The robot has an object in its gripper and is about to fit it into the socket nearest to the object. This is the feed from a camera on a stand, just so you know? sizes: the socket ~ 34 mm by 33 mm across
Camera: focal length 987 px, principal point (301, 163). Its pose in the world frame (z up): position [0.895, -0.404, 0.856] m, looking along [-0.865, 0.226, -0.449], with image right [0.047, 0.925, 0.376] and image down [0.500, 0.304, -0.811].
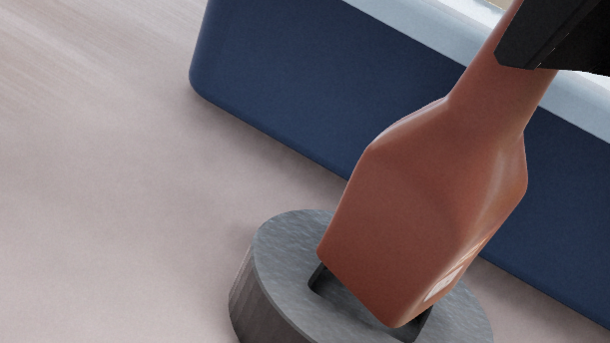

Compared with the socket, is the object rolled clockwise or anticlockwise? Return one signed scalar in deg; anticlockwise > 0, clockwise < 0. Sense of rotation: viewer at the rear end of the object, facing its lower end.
-18
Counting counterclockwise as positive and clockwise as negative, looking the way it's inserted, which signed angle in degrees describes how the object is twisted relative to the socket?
-18°
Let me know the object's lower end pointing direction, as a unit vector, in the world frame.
[-0.23, 0.04, -0.97]
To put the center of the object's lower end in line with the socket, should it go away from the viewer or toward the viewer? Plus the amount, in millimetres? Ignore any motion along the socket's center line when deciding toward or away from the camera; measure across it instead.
0.1 mm away
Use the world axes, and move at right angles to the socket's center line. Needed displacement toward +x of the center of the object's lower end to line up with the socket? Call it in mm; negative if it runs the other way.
-0.2
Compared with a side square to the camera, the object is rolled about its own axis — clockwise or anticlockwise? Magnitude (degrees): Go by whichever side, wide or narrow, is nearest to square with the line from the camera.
17 degrees clockwise
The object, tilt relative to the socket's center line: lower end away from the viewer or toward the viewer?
away
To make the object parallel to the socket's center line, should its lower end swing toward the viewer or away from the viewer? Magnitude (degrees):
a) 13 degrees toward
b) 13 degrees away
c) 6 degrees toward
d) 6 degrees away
a
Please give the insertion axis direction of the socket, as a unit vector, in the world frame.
[0.00, 0.00, -1.00]
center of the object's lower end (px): (386, 269)
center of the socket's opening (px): (374, 288)
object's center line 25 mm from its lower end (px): (424, 209)
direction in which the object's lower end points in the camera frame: [-0.34, 0.68, 0.65]
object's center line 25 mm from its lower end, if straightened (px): (425, 196)
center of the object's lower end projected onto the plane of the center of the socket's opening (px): (375, 289)
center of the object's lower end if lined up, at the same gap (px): (385, 268)
